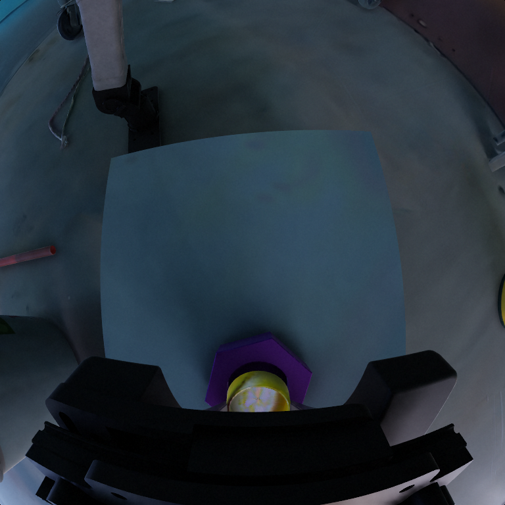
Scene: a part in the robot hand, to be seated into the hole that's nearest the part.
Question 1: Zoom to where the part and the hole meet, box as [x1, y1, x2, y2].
[200, 330, 310, 440]
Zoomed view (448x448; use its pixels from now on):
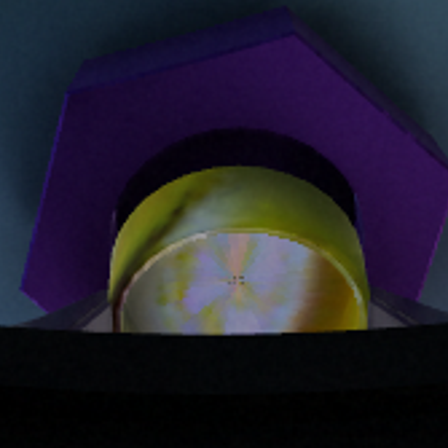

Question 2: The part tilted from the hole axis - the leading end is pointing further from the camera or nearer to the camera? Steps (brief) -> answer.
If it were straight, the part would be seen about 26° from end-on
It's seen about 30° from end-on
Its rear end leans 30 - 26 = 4° further from the camera, so its leading end points nearer to the camera
=> Nearer

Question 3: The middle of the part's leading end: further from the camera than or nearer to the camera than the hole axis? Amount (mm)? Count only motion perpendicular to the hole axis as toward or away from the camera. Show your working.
Leading end at (237, 272), hole at (237, 243)
Gap along the axis ≈ 4.3 mm
Pushed straight in, it lands at (236, 261)
Its miss has a component of 17.4 px further from the camera
Scale that way ≈ 5.51 px/mm
Offset = 17.4 / 5.51 = 3.2 mm
=> 3.2 mm further

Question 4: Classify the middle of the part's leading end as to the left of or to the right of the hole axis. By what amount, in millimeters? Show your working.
Leading end at (237, 272), hole at (237, 243)
Gap along the axis ≈ 4.3 mm
Pushed straight in, it lands at (236, 261)
Its miss has a component of 1.6 px to the left
Scale that way ≈ 6.39 px/mm
Offset = 1.6 / 6.39 = 0.3 mm
=> 0.3 mm left

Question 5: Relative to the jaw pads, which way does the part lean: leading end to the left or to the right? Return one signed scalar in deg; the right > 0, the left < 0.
-1

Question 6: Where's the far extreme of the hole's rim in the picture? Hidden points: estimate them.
(242, 349)

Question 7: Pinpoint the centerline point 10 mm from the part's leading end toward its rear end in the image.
(238, 304)

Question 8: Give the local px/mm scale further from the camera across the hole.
5.6

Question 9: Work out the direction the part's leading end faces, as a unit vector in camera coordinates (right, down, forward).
[-0.01, 0.06, 1.00]
